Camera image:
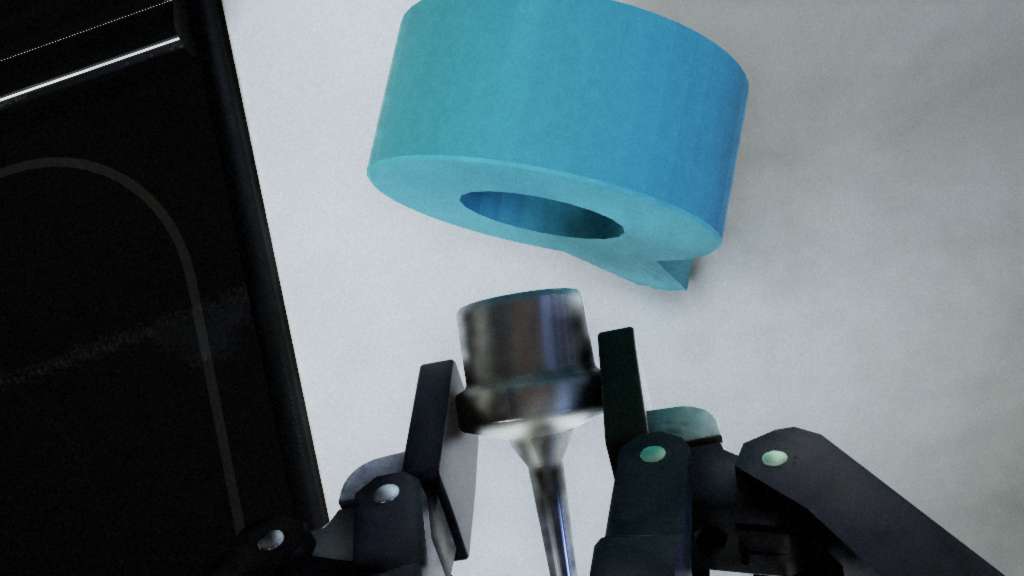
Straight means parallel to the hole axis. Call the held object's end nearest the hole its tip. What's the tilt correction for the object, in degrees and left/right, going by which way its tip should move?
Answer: 21° right

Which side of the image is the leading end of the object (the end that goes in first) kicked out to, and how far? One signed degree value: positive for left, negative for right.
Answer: 21°

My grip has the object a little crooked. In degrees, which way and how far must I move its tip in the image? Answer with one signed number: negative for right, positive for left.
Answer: -21°

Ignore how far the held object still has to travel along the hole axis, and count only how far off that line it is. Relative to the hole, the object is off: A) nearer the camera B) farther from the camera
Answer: A

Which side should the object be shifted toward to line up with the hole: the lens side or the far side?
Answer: the far side

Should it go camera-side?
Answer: No.

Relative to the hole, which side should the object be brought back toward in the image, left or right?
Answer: Right

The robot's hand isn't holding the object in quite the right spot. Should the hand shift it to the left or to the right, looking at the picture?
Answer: It should shift it to the right.

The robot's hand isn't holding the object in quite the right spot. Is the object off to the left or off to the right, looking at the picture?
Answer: It's off to the left.
